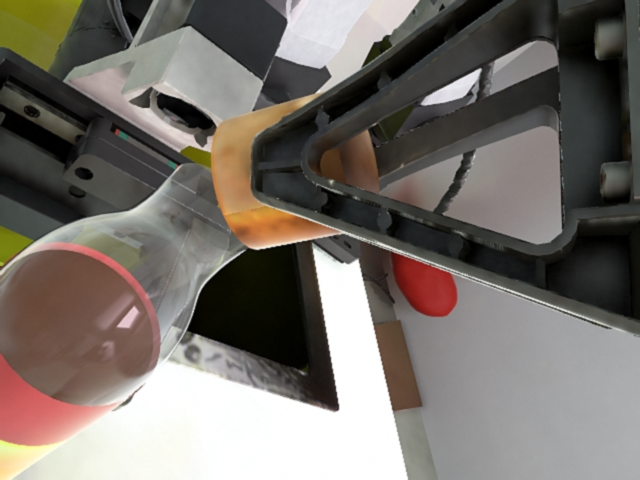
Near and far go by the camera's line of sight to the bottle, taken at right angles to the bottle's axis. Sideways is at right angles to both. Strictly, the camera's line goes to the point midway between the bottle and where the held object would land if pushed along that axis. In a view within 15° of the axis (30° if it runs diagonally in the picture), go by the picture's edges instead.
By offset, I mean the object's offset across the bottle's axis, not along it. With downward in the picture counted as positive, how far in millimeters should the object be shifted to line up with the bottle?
-1.0 mm

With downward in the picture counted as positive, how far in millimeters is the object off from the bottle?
+1.0 mm

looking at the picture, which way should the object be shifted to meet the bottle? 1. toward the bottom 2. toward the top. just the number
2

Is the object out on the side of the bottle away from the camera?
Yes

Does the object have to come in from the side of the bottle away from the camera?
Yes

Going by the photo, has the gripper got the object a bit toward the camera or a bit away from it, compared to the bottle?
A bit away from the camera, 2.0 mm.

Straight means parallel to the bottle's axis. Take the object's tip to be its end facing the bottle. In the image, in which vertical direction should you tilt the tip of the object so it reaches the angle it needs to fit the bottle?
Down

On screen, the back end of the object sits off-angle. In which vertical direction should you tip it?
Up
